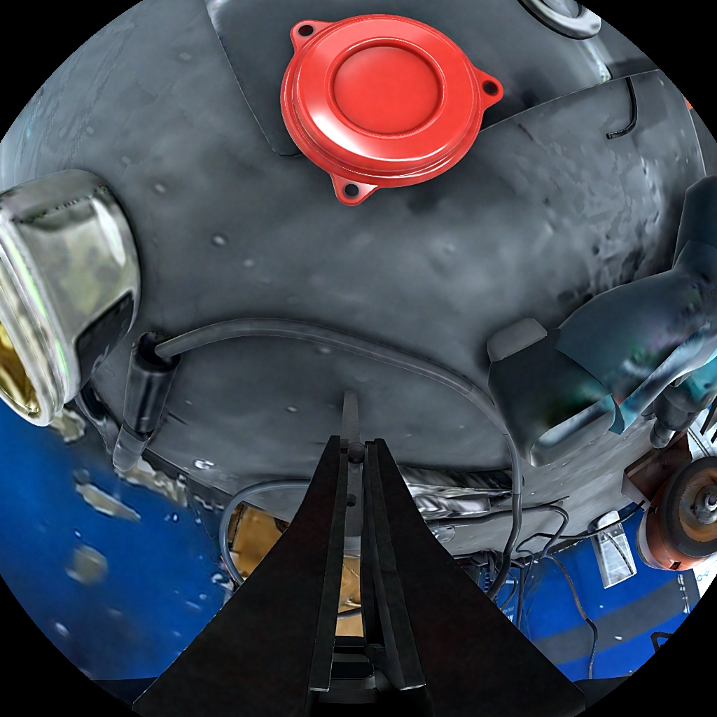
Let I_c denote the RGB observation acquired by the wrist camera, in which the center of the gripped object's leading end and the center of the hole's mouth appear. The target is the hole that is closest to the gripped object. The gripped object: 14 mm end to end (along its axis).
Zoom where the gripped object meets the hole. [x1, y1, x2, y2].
[310, 410, 410, 510]
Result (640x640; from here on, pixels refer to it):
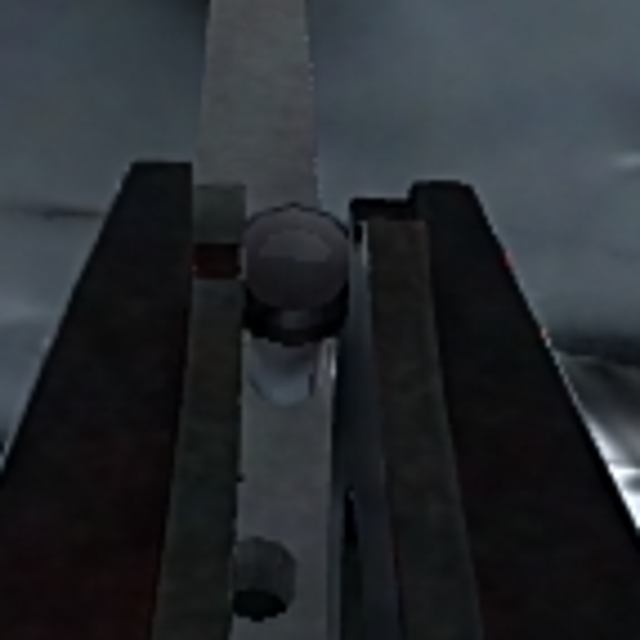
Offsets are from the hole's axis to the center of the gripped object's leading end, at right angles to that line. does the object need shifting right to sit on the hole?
no
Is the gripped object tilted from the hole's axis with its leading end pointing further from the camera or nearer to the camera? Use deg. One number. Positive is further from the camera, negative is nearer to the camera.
4.5
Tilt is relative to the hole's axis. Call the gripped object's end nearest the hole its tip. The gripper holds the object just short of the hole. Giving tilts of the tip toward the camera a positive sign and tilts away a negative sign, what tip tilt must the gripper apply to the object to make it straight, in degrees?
+4.5°
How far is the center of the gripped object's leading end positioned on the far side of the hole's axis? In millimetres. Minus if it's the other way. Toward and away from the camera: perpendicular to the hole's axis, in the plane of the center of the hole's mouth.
0.2
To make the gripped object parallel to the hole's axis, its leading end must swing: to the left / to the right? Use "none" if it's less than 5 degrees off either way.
none
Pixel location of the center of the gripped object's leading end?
(284, 375)
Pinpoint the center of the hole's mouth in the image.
(255, 578)
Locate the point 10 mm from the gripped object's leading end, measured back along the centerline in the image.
(291, 284)
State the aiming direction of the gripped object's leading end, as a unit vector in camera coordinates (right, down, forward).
[-0.04, 0.74, 0.68]
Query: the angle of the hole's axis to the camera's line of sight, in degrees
23.7
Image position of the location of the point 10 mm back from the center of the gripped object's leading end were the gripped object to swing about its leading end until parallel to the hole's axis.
(293, 270)
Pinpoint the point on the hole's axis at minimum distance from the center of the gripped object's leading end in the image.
(270, 377)
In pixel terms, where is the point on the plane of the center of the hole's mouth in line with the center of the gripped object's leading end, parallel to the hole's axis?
(267, 576)
